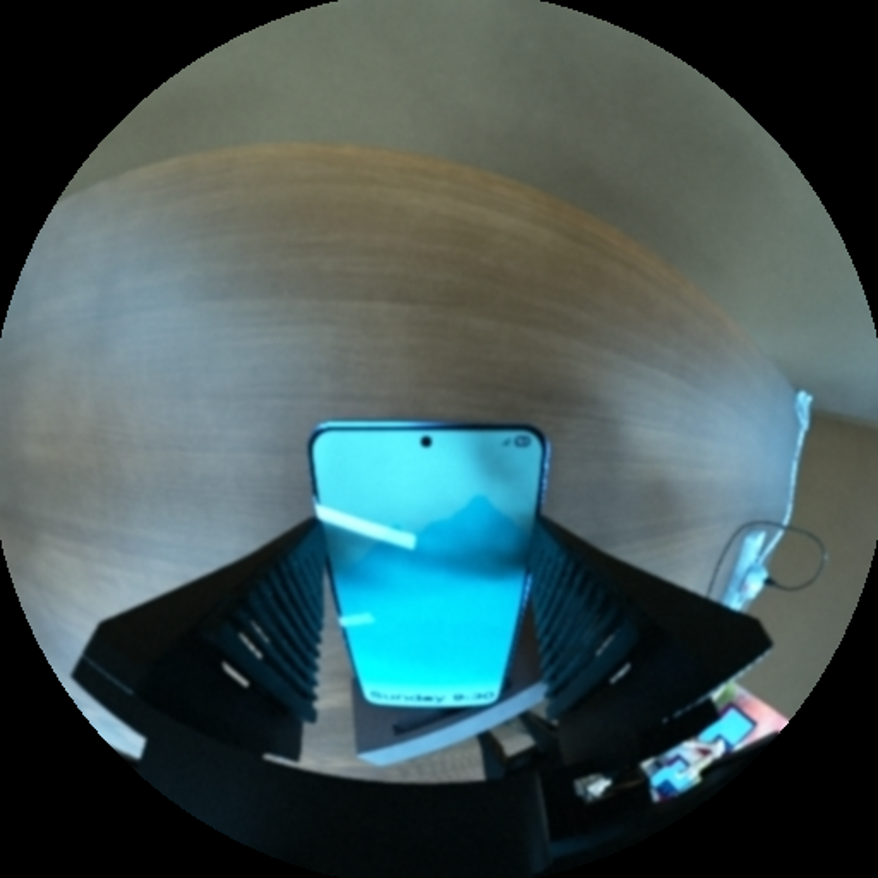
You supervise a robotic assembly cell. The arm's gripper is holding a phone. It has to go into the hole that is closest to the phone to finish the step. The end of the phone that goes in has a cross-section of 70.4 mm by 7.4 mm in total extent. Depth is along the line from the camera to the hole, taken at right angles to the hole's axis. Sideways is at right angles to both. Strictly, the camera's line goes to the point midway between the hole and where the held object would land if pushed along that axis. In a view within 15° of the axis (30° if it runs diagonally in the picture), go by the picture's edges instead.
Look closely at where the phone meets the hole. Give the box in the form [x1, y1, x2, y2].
[50, 340, 560, 850]
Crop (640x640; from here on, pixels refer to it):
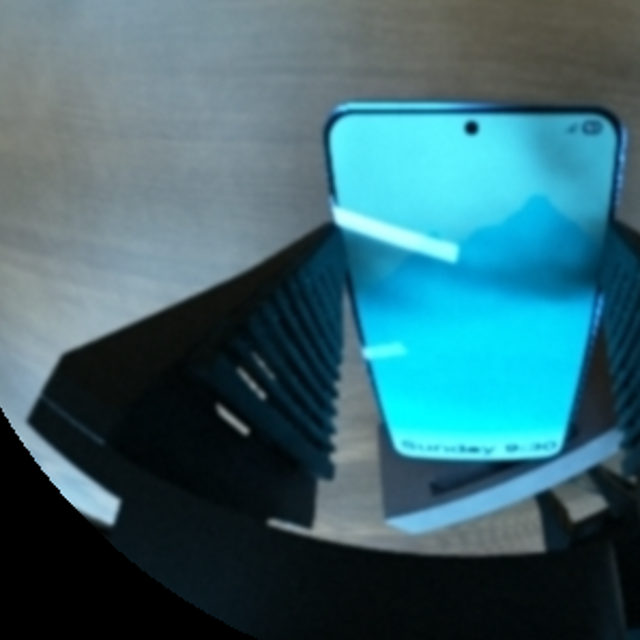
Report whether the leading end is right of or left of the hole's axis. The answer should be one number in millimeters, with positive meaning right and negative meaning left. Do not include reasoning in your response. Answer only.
-3.3
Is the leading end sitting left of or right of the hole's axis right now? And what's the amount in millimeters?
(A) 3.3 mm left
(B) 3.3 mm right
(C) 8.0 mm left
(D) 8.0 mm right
A
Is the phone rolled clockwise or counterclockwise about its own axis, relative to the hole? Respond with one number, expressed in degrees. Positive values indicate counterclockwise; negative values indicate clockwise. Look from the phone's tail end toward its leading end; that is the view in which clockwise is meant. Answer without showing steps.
-14
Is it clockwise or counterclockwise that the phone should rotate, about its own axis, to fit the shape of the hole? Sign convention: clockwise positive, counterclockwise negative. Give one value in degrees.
-14
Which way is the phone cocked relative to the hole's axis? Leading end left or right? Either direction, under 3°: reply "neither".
Left
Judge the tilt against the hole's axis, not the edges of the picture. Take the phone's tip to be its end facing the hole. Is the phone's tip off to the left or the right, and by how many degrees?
The left, 21°
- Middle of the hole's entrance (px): (501, 462)
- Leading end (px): (477, 453)
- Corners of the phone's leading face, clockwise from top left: (404, 443), (551, 444), (553, 457), (402, 456)
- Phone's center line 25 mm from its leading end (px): (477, 425)
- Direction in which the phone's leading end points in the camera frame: [-0.01, 0.97, 0.23]
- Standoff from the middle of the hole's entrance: 13.7 mm
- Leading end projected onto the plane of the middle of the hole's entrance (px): (491, 463)
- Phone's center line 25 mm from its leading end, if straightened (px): (448, 430)
